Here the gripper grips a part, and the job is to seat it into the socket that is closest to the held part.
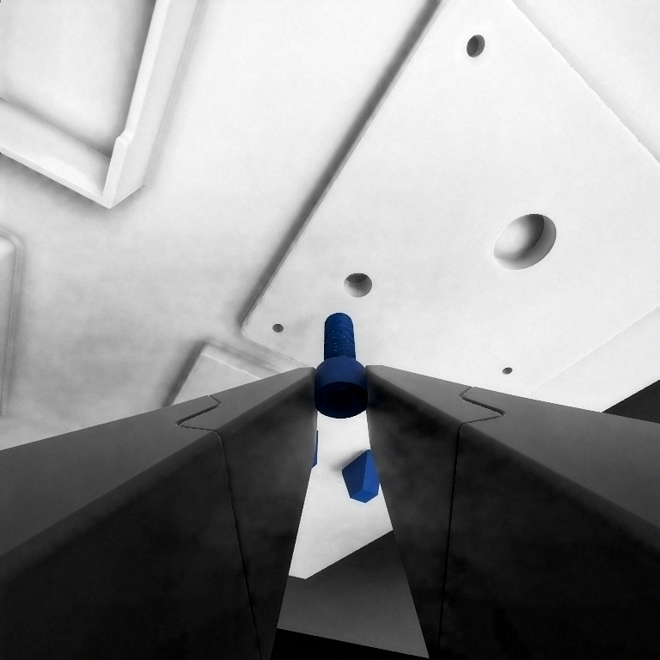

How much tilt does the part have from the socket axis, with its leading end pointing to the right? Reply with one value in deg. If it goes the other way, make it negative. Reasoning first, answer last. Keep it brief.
Leading end at (338, 324)
20 mm back along its center line: (340, 375)
If it were straight, that would be at (339, 375)
The difference has a component of 0.6 px to the right
At about 4.21 px/mm, that's 0.6 / 4.21 = 0.1 mm
Its tail end leans asin(0.1 / 20) = 0° that way
So: 0

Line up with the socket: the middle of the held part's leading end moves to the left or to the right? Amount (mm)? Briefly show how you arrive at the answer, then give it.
Leading end at (338, 324), socket at (357, 285)
Gap along the axis ≈ 17.0 mm
Pushed straight in, it lands at (338, 291)
Its miss has a component of 19.6 px to the left
Scale that way ≈ 3.16 px/mm
Offset = 19.6 / 3.16 = 6.2 mm
So: right, 6.2 mm

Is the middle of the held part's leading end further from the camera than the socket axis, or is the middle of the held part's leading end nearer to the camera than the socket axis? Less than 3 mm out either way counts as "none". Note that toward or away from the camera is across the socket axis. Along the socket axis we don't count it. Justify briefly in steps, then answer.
Leading end at (338, 324), socket at (357, 285)
Gap along the axis ≈ 17.0 mm
Pushed straight in, it lands at (338, 291)
Its miss has a component of 4.8 px further from the camera
Scale that way ≈ 2.69 px/mm
Offset = 4.8 / 2.69 = 1.8 mm
So: none

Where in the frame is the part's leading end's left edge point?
(324, 325)

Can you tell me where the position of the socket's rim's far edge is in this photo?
(357, 297)

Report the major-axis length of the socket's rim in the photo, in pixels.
28 px

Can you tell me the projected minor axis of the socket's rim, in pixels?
24 px

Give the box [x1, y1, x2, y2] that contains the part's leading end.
[324, 312, 353, 335]

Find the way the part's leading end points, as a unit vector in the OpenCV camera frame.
[0.00, -0.62, 0.79]

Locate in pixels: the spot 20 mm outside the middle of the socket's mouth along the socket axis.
(361, 324)

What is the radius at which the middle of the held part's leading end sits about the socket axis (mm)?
6.5 mm
